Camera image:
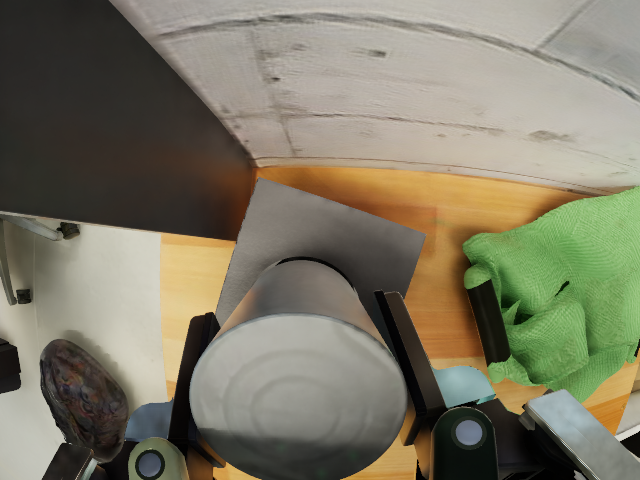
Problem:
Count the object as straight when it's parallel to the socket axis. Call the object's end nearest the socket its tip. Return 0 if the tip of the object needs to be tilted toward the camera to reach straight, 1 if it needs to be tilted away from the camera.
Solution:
1
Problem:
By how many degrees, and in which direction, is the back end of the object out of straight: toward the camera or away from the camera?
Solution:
2°, away from the camera
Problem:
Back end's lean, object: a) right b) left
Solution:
a
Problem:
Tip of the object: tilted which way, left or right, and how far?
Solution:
5° to the left
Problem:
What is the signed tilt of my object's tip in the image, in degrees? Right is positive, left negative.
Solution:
-5°
